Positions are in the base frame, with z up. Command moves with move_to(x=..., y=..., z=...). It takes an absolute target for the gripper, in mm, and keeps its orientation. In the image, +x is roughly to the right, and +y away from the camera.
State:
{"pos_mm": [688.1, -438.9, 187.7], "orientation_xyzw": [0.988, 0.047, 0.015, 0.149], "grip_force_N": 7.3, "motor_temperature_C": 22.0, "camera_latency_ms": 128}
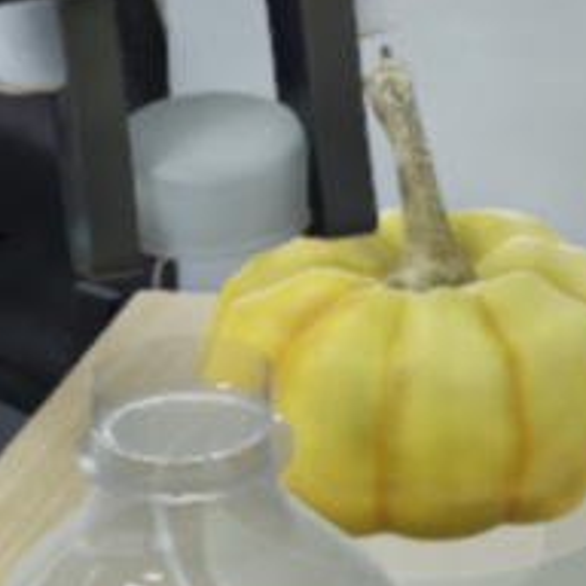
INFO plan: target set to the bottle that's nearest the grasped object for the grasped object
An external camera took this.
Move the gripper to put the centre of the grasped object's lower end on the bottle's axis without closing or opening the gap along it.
move_to(x=681.0, y=-457.8, z=187.7)
